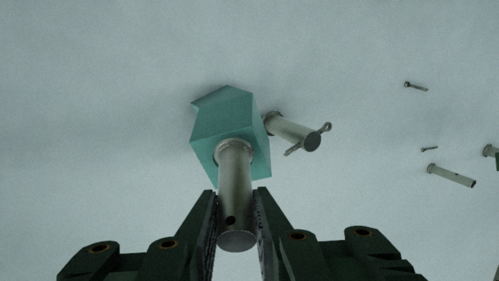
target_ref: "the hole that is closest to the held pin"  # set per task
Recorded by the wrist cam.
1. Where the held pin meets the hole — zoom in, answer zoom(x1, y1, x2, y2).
zoom(130, 71, 340, 281)
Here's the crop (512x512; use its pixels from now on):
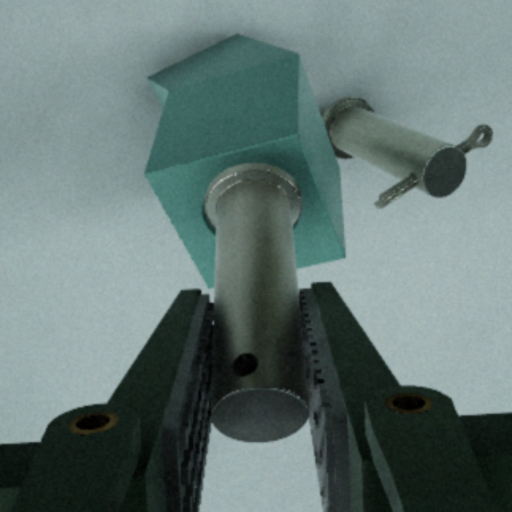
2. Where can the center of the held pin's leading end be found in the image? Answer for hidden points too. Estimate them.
(253, 199)
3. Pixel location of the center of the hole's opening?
(250, 212)
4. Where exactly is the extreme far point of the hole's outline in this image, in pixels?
(247, 248)
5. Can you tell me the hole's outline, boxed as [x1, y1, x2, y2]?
[202, 174, 299, 248]
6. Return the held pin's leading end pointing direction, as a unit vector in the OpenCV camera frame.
[-0.06, -0.61, 0.79]
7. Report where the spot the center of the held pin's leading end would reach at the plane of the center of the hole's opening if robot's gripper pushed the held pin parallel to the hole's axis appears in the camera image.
(255, 178)
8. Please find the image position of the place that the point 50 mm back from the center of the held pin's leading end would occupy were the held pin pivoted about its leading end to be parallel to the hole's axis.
(240, 349)
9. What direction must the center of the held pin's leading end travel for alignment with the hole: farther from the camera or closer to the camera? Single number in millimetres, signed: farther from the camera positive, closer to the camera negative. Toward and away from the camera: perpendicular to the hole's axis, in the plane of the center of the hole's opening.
13
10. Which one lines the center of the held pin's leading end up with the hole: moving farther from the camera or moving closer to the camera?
Farther
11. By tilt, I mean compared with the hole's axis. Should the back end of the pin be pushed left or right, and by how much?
Left, 4°
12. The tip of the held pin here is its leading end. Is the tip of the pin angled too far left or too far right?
Too far left
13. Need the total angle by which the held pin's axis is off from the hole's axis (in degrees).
5 deg
